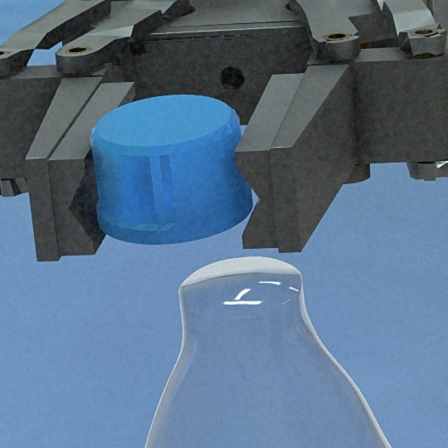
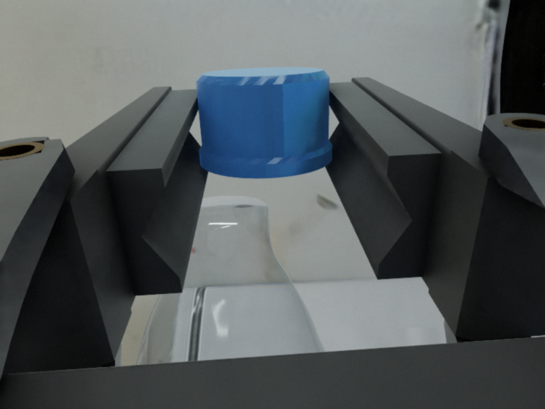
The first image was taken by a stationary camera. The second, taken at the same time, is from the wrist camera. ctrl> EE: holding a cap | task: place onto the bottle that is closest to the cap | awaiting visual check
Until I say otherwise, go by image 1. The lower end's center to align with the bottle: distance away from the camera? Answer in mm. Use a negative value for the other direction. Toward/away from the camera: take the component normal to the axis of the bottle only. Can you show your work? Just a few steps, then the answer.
Image 1: lower end at (175, 212), bottle at (240, 285)
Image 2: lower end at (266, 158), bottle at (220, 209)
Let g be the gap along the axis, d the offset away from image 1's camera, and s the offset to the right in image 1
s ≈ -11.3 mm
In image 1 it looks 17.0 mm out along the axis: 0.89 g + 0.46 d + 0.01 s = 17.0
In image 2 it looks 11.8 mm out along the axis: 0.95 g - 0.32 d - 0.04 s = 11.8
Solving: g = 14.8 mm, d = 8.5 mm
So: -8.5
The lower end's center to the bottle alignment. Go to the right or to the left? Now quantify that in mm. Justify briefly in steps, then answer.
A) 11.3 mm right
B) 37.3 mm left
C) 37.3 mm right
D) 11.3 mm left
Lower end at (175, 212), bottle at (240, 285)
Gap along the axis ≈ 14.9 mm
Pushed straight on, it lands at (184, 274)
Its miss has a component of 53.6 px to the left
Scale that way ≈ 4.75 px/mm
Offset = 53.6 / 4.75 = 11.3 mm
So: A
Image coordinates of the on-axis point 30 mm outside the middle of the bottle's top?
(223, 156)
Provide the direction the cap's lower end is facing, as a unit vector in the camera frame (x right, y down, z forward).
[0.13, 0.90, 0.42]
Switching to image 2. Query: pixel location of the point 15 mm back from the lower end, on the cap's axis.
(263, 97)
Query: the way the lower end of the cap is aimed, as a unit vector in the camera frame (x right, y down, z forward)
[0.03, 0.93, 0.37]
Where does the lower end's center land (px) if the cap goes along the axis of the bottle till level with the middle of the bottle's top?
(268, 214)
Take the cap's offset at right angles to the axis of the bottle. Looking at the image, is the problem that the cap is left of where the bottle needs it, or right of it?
It's right of it.
